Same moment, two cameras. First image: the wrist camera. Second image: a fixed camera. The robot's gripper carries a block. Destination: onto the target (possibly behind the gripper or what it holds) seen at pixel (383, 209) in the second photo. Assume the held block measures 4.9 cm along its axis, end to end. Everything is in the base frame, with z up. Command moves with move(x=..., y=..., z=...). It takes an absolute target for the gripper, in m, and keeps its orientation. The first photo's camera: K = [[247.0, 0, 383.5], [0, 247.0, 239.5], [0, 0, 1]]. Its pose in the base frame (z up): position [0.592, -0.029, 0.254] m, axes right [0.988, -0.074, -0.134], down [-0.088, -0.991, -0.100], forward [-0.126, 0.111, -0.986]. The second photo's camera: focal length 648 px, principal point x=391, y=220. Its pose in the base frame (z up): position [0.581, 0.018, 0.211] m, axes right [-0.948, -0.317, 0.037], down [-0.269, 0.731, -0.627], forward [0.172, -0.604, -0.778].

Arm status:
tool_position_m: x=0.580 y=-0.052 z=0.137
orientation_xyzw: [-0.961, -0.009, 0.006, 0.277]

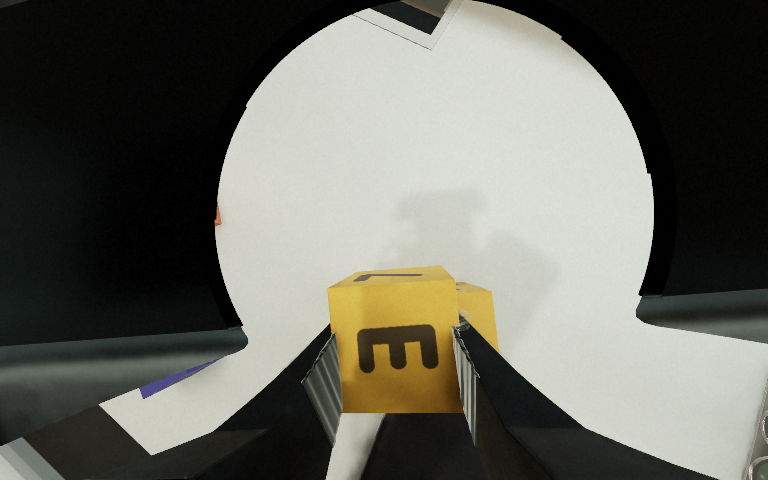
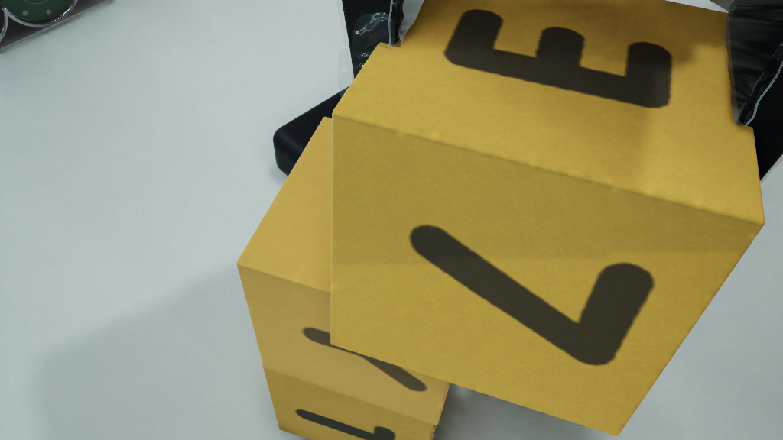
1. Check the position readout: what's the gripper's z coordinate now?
0.137

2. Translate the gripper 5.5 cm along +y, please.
move(x=0.580, y=0.003, z=0.137)
